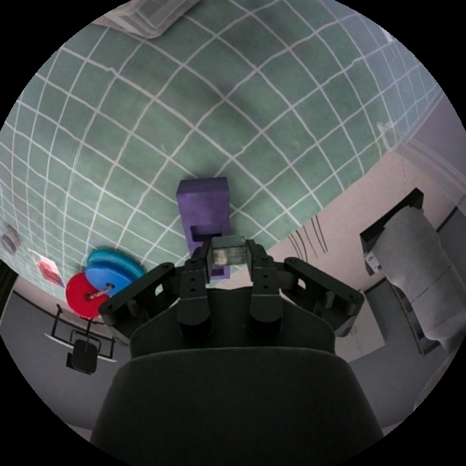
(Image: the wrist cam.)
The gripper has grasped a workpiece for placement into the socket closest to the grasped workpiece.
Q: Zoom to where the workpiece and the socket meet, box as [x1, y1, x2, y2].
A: [160, 200, 280, 320]
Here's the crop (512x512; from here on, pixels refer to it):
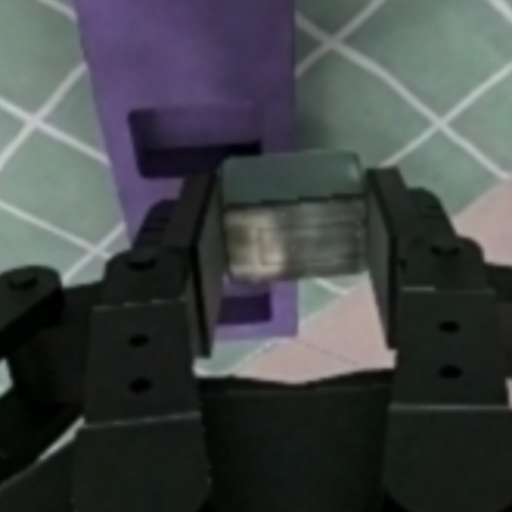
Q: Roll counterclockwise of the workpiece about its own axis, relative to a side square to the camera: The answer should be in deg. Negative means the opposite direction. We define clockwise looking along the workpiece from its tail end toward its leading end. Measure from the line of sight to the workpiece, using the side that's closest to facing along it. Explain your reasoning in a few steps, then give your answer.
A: Across its leading end, its midline runs from (224,196) to (358,185)
Square to the camera, that would run from (224,197) to (358,183)
So it's rolled about 1° clockwise
=> -1
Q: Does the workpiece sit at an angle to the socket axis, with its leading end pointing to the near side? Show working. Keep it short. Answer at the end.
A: If it were straight, the workpiece would be seen about 47° from end-on
It's seen about 36° from end-on
Its tail end leans 47 - 36 = 11° to the near side, so its leading end points to the far side
=> No
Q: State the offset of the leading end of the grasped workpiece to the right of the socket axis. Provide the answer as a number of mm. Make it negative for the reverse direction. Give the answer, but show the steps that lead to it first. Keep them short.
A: Leading end at (291,190), socket at (197,142)
Gap along the axis ≈ 19.9 mm
Pushed straight in, it lands at (283,131)
Its miss has a component of 87.0 px right
Scale that way ≈ 4.05 px/mm
Offset = 87.0 / 4.05 = 21.5 mm
=> 21.5
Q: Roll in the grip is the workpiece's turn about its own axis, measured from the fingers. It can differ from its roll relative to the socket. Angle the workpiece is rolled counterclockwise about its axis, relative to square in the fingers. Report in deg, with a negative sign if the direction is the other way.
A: 1
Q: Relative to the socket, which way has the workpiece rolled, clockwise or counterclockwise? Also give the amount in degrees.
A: 2° counterclockwise
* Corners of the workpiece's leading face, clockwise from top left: (218,155), (357,144), (358,222), (229,234)
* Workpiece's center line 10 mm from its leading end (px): (293,217)
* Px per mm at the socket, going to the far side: 3.0
